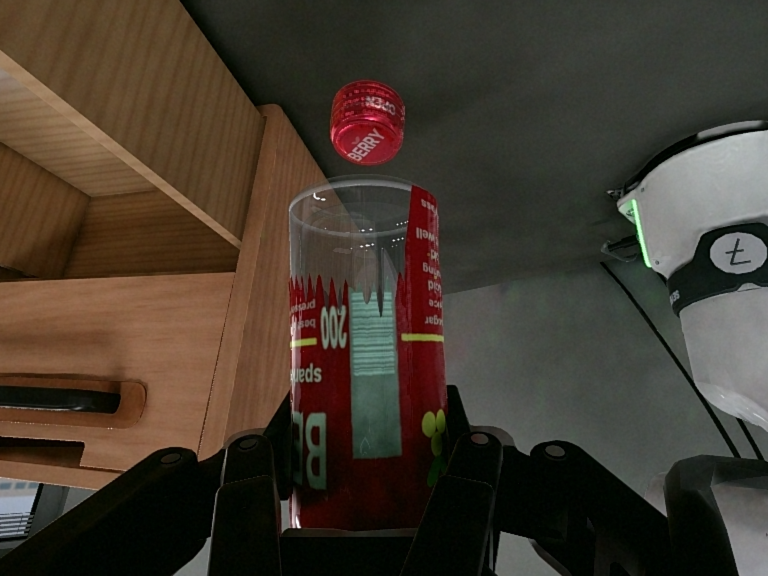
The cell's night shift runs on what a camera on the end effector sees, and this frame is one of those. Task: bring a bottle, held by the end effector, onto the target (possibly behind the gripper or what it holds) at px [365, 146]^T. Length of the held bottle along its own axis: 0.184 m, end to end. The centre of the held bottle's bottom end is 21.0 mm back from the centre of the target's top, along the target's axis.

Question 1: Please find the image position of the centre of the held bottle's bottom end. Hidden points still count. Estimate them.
(363, 201)

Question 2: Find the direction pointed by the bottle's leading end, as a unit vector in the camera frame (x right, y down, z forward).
[-0.04, -0.98, 0.19]

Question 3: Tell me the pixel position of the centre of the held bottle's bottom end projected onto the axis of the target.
(361, 194)

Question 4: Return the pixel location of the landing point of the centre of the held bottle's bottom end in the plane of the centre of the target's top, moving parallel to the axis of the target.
(367, 155)

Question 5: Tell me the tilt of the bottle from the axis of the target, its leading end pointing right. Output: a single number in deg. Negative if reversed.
-6

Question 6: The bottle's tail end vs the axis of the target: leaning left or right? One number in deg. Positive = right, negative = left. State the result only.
6

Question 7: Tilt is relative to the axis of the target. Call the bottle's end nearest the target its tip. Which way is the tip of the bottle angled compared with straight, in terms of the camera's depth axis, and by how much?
Toward the camera, 9°

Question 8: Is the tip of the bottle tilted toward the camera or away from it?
toward

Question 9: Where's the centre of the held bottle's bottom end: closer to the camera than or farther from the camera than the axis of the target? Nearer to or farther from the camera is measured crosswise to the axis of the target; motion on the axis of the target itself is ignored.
Farther

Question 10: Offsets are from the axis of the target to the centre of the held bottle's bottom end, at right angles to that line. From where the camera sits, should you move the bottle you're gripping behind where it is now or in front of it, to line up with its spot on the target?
In front
